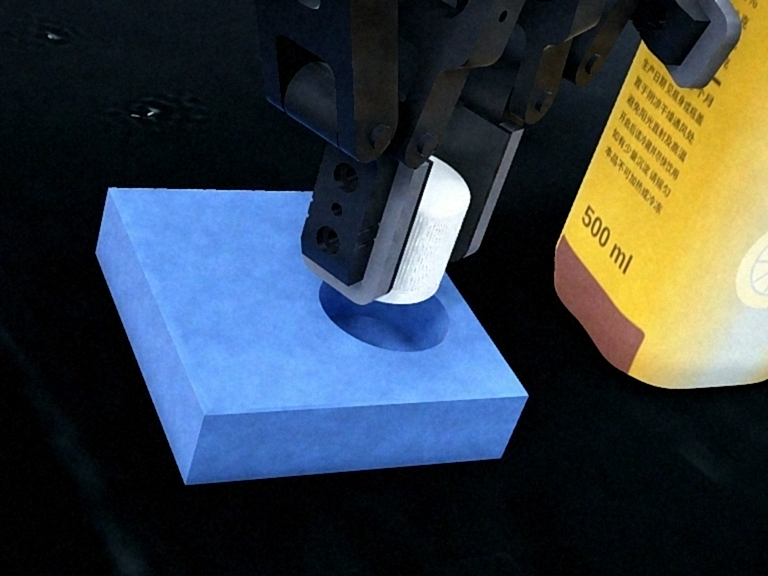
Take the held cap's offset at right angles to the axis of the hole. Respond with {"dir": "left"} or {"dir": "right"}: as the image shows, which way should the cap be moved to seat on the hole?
{"dir": "right"}
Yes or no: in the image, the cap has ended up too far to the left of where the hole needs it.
Yes
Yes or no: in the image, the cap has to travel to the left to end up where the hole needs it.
No
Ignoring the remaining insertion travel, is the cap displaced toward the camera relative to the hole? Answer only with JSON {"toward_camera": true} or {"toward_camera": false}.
{"toward_camera": false}
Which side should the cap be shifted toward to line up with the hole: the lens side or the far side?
the lens side
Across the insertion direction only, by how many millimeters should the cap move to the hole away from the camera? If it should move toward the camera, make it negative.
-3.9 mm
